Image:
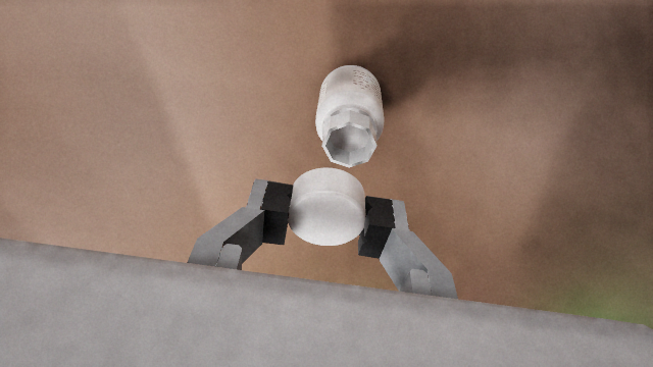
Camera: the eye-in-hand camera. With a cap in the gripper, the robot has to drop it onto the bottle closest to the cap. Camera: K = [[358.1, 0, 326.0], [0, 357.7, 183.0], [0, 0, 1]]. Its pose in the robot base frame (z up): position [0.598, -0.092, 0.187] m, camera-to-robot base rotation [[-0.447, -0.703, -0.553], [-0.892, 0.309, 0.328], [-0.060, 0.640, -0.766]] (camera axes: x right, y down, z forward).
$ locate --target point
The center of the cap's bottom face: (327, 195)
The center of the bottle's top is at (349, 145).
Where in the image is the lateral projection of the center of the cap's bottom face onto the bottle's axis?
(348, 184)
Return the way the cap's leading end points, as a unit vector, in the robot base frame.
[0.03, -0.01, -1.00]
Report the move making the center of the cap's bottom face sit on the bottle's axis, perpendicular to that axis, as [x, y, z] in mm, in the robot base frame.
[2.3, -10.1, 0.0]
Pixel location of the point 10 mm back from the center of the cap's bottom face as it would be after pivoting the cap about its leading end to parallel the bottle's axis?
(326, 213)
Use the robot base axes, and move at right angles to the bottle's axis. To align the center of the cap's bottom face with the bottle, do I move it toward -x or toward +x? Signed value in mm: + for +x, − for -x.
2.3
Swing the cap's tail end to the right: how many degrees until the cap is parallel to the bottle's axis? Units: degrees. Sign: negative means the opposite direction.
-1
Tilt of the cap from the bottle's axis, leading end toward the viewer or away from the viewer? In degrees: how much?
toward, 2°
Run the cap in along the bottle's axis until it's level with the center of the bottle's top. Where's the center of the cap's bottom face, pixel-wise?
(331, 157)
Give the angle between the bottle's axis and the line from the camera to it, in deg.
34°
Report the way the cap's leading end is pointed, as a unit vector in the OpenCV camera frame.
[0.05, -0.66, 0.75]
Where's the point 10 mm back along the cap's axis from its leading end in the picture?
(326, 213)
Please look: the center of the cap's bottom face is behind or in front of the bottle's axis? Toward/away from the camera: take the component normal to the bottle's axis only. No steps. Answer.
behind
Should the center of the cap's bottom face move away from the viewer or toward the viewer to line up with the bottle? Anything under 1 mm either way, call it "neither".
toward
